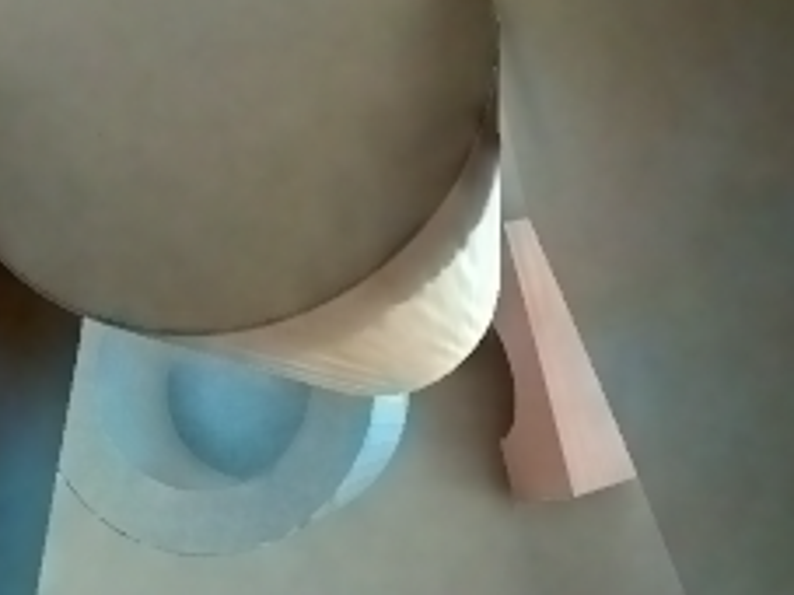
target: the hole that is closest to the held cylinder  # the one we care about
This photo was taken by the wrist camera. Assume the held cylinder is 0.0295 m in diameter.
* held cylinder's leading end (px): (376, 274)
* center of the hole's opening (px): (200, 380)
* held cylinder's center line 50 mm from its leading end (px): (315, 193)
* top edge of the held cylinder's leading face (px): (374, 154)
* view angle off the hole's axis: 14°
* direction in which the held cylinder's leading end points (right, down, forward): [0.20, 0.25, 0.95]
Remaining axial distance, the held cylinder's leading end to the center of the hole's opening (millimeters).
Hard to tell when looking along the axis: roughly 15 to 33 mm. A look from the side would help.
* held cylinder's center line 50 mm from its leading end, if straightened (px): (317, 199)
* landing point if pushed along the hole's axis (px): (388, 289)
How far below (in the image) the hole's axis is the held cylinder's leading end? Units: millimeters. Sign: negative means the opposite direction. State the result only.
-11.9
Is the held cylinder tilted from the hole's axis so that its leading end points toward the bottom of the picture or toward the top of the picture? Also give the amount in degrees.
down, 1°
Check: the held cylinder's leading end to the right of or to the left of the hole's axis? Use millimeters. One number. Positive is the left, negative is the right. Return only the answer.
-25.8
